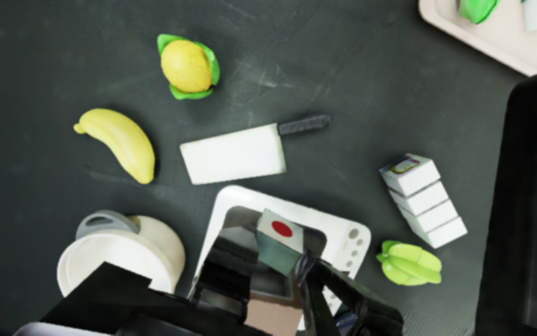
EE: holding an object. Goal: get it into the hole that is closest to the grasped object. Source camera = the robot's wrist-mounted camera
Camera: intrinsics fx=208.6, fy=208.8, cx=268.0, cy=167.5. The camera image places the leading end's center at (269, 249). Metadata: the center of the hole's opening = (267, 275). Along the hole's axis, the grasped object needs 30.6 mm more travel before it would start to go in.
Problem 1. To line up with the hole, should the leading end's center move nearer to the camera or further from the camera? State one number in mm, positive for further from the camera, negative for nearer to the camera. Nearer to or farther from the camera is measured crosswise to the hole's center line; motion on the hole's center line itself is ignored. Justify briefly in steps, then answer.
Leading end at (269, 249), hole at (267, 275)
Gap along the axis ≈ 30.6 mm
Pushed straight in, it lands at (260, 280)
Its miss has a component of 7.8 px nearer to the camera
Scale that way ≈ 0.84 px/mm
Offset = 7.8 / 0.84 = 9.3 mm
Answer: 9.3
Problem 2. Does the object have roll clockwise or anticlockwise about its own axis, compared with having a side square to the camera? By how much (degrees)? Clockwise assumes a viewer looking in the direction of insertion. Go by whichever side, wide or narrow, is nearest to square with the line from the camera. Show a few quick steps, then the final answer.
Across its leading end, its midline runs from (249, 238) to (290, 261)
Square to the camera, that would run from (250, 236) to (289, 263)
So it's rolled about 10° anticlockwise
Answer: anticlockwise, 10°
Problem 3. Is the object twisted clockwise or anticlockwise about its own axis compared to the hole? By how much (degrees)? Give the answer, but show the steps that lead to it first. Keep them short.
Across its leading end, its midline runs from (249, 238) to (290, 261)
Matched to the hole, that would run from (248, 240) to (290, 258)
So it's rolled about 9° clockwise
Answer: clockwise, 9°
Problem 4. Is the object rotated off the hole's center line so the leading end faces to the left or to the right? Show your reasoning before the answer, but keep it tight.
Leading end at (269, 249)
20 mm back along its center line: (281, 230)
If it were straight, that would be at (275, 228)
The difference has a component of 5.8 px to the right
At about 1.29 px/mm, that's 5.8 / 1.29 = 4.5 mm
Its rear end leans asin(4.5 / 20) = 13° that way, so its leading end points to the left
Answer: left
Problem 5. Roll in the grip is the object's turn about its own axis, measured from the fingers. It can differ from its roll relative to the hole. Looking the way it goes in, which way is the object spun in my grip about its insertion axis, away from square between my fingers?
Clockwise
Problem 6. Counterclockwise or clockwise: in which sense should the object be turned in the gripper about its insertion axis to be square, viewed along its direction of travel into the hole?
Counterclockwise
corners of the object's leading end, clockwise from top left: (254, 227), (291, 247), (288, 278), (242, 252)
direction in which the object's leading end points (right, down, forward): [-0.44, 0.86, 0.26]
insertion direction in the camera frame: [-0.24, 0.94, 0.23]
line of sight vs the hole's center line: 50°
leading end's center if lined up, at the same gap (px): (276, 245)
